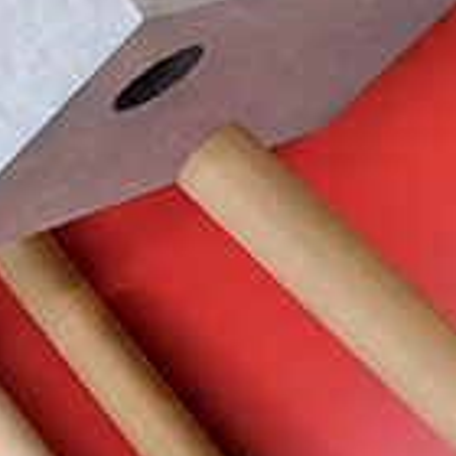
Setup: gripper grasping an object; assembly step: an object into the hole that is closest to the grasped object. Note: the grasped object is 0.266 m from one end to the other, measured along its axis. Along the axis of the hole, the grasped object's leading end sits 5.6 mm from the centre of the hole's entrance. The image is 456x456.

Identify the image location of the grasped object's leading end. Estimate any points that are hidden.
(205, 149)
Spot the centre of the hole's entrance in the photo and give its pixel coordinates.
(158, 79)
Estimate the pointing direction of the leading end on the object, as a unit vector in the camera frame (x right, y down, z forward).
[-0.73, -0.64, 0.24]
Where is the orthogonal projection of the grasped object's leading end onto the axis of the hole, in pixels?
(199, 138)
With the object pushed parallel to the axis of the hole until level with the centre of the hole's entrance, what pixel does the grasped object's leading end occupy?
(166, 92)
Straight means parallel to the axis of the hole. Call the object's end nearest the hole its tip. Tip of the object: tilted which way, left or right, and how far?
11° to the left
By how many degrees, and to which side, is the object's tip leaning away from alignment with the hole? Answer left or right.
11 degrees, left
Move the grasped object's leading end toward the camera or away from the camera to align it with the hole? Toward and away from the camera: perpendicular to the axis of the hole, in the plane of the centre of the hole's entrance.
Toward
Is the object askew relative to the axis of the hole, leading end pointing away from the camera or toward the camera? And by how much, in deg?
Away, 2°
